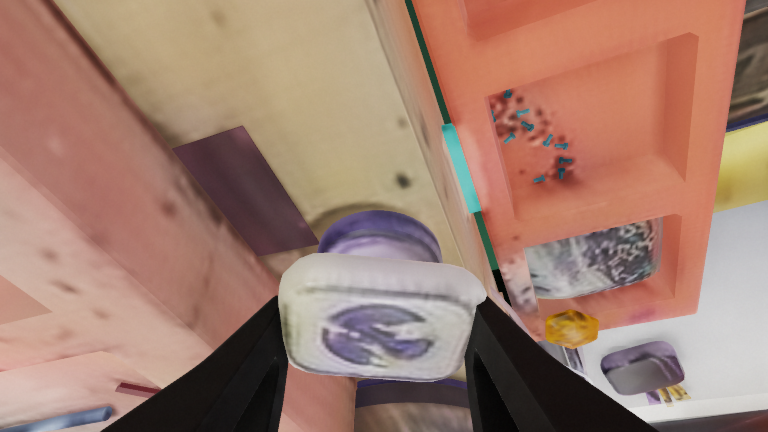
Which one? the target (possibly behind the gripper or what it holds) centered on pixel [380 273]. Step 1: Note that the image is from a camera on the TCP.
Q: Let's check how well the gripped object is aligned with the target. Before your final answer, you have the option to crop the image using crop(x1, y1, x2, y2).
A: crop(270, 60, 590, 380)
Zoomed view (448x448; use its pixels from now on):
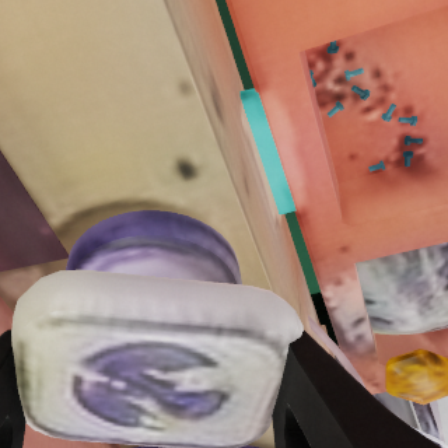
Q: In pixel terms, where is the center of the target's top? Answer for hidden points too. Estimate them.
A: [154, 298]
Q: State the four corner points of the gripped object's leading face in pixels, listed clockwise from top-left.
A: [27, 257], [302, 284], [250, 407], [28, 390]
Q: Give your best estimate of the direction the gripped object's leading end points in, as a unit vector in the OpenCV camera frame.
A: [0.01, -0.67, 0.74]
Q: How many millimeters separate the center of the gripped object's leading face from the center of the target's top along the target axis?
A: 13.1 mm
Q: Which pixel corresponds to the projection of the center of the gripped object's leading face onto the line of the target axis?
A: [153, 354]
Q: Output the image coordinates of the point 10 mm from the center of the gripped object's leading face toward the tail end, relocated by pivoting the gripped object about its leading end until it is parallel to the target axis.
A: [152, 391]
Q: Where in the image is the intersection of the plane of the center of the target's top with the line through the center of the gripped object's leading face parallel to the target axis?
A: [153, 286]
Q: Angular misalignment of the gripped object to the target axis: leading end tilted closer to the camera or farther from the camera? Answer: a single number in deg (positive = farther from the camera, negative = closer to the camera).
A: 1.5
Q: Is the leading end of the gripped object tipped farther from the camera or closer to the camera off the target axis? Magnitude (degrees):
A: 1.5 degrees farther
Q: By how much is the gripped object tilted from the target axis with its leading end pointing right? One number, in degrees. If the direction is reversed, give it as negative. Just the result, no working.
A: 0.3
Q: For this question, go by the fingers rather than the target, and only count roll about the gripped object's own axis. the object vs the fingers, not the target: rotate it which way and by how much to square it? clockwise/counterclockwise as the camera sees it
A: counterclockwise, 7.0°
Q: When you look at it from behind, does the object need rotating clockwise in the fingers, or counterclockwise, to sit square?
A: counterclockwise
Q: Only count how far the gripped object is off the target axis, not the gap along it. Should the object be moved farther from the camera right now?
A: Yes
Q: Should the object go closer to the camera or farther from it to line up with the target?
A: Farther
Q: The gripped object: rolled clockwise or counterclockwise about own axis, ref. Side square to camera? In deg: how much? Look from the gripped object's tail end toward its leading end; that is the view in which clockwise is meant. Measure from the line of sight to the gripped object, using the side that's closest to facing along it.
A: 6.5 degrees clockwise
